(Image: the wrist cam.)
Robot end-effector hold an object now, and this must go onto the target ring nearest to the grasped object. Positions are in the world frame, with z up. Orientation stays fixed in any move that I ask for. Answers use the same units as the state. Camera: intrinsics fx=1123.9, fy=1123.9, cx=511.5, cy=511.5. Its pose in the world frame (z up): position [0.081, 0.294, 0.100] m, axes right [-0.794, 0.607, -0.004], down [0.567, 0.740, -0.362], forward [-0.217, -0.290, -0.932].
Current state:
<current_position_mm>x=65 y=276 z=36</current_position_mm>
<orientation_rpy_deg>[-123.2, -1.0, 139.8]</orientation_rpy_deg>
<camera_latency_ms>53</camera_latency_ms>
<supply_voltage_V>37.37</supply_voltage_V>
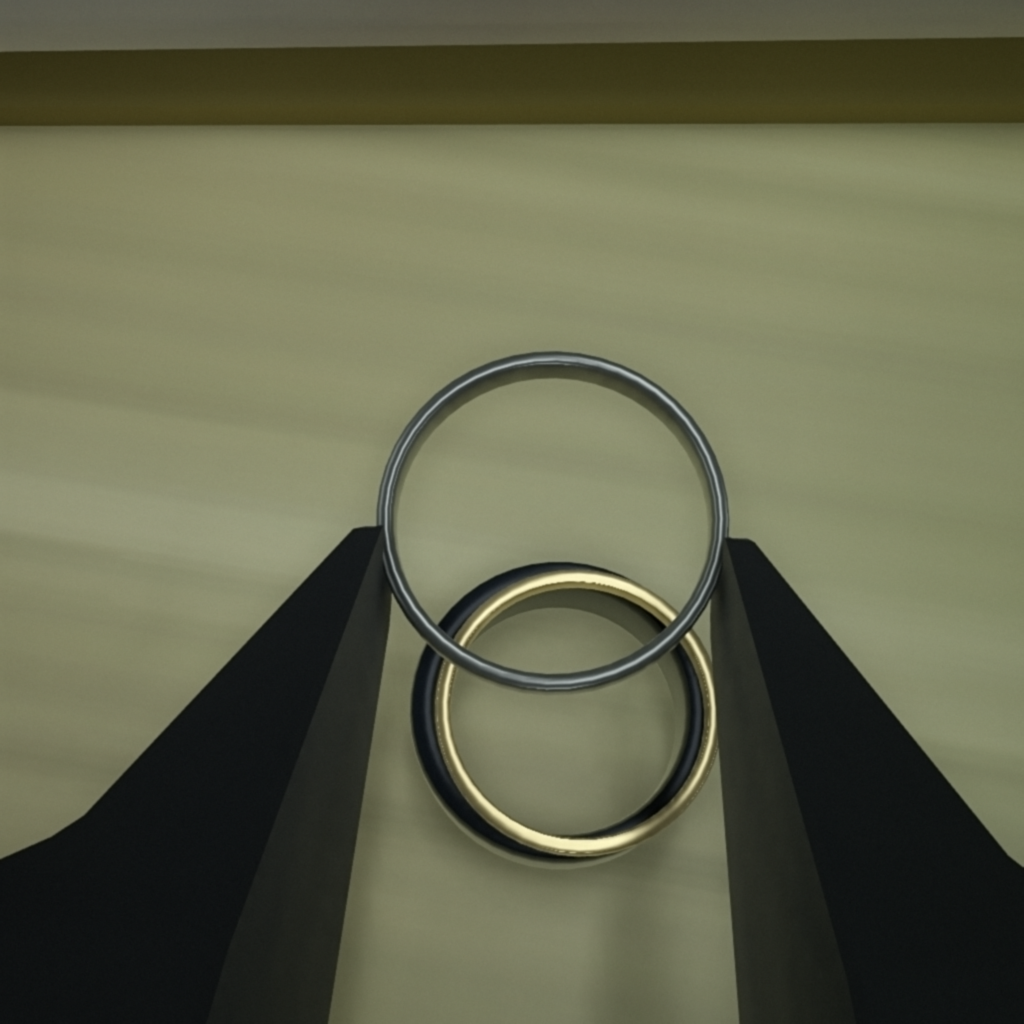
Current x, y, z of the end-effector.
x=65 y=276 z=36

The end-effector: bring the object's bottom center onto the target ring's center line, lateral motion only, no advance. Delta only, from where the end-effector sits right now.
x=3 y=7 z=0
